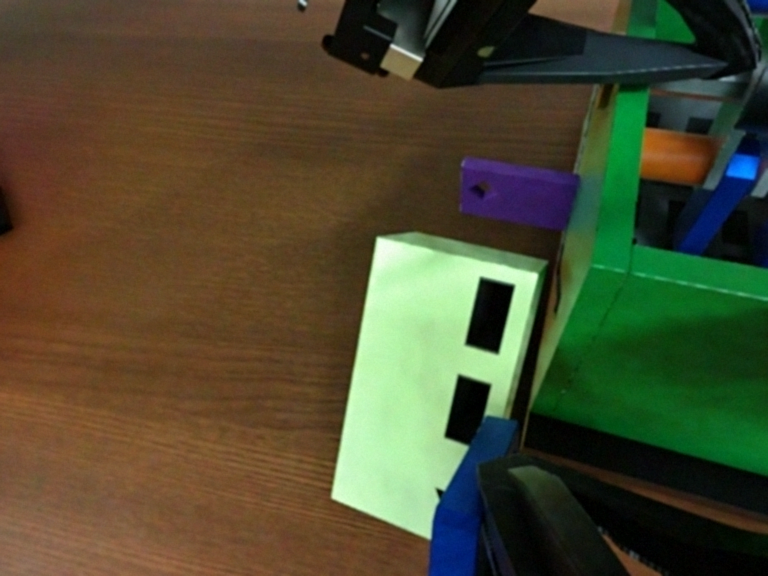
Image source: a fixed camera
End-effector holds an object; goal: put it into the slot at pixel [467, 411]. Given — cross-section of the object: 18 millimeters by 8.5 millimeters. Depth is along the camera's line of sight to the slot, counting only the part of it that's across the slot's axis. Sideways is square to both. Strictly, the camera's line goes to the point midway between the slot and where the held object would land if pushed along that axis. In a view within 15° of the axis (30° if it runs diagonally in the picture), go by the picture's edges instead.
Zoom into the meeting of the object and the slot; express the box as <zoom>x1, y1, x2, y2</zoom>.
<zoom>360, 296, 640, 576</zoom>
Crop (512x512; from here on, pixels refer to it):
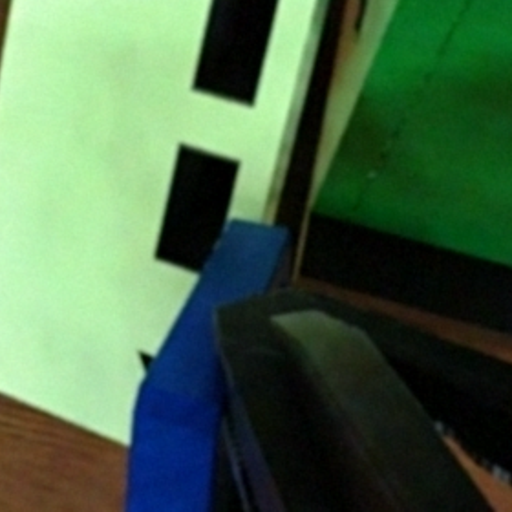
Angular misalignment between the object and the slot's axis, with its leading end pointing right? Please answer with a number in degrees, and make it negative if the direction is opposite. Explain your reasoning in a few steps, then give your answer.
Leading end at (260, 268)
50 mm back along its center line: (171, 480)
If it were straight, that would be at (183, 479)
The difference has a component of 10.5 px left
At about 10.84 px/mm, that's 10.5 / 10.84 = 1.0 mm
Its rear end leans asin(1.0 / 50) = 1° that way, so its leading end points right
So: 1
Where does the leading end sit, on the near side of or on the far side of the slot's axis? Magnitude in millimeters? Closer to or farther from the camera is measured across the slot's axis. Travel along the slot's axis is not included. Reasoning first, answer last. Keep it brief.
Leading end at (260, 268), slot at (196, 211)
Gap along the axis ≈ 5.5 mm
Pushed straight in, it lands at (265, 253)
Its miss has a component of 5.5 px to the far side
Scale that way ≈ 5.97 px/mm
Offset = 5.5 / 5.97 = 0.9 mm
So: 0.9 mm to the far side
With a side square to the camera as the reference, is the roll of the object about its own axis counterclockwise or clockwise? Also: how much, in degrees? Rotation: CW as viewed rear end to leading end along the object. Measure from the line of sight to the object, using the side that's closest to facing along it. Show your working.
Across its leading end, its midline runs from (231, 262) to (289, 275)
Square to the camera, that would run from (233, 255) to (288, 282)
So it's rolled about 15° counterclockwise
So: 15° counterclockwise
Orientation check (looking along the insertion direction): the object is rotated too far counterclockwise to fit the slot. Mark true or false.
True
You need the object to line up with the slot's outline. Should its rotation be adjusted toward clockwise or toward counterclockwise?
It should be adjusted toward clockwise.
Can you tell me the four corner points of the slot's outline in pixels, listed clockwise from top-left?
(180, 146), (238, 164), (211, 275), (155, 255)
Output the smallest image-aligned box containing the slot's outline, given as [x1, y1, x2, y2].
[155, 146, 238, 275]
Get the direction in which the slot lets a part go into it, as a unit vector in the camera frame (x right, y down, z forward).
[0.36, -0.14, 0.92]
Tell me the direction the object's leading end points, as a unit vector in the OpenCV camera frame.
[0.38, -0.14, 0.91]
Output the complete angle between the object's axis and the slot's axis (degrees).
1
